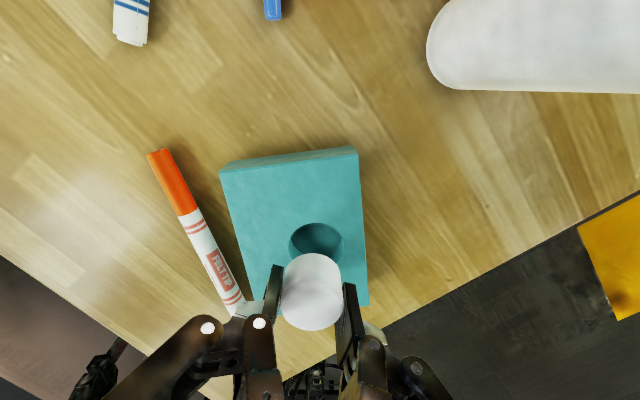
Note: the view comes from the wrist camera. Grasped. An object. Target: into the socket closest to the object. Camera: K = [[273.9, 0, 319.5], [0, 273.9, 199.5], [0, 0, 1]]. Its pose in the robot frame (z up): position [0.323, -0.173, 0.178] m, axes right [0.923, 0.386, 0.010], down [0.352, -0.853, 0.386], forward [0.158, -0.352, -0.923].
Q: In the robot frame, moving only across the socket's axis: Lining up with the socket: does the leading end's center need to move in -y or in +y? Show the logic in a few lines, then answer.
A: Move right ≈ 2.2 mm, along [0.93, 0.37, 0.00]
Move away from the camera ≈ -9.9 mm, along [0.37, -0.93, 0.00]
y: 2.2 × 0.37 + -9.9 × -0.93 = 10.0 mm
Answer: +y
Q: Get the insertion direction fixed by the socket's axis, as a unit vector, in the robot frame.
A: [0.00, 0.00, -1.00]
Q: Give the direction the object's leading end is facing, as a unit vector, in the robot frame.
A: [-0.01, 0.00, -1.00]
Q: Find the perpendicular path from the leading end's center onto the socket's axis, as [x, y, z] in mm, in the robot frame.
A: [-1.6, 10.0, 0.0]
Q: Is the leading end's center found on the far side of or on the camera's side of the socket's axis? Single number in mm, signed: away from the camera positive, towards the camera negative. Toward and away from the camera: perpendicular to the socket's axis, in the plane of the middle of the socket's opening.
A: 9.9
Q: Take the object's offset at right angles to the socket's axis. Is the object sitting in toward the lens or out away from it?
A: out
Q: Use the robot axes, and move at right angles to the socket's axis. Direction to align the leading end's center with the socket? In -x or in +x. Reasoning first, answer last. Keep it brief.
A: Move right ≈ 2.2 mm, along [0.93, 0.37, 0.00]
Move away from the camera ≈ -9.9 mm, along [0.37, -0.93, 0.00]
x: 2.2 × 0.93 + -9.9 × 0.37 = -1.6 mm
Answer: -x
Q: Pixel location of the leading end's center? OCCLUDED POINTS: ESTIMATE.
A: (312, 276)
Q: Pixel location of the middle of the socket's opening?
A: (316, 247)
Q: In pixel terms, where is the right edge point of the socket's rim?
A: (344, 247)
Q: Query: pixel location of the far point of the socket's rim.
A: (315, 270)
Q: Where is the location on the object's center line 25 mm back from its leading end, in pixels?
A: (312, 307)
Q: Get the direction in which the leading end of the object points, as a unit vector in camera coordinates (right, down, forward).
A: [-0.02, -0.39, 0.92]
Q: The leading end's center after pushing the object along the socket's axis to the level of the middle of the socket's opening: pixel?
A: (312, 260)
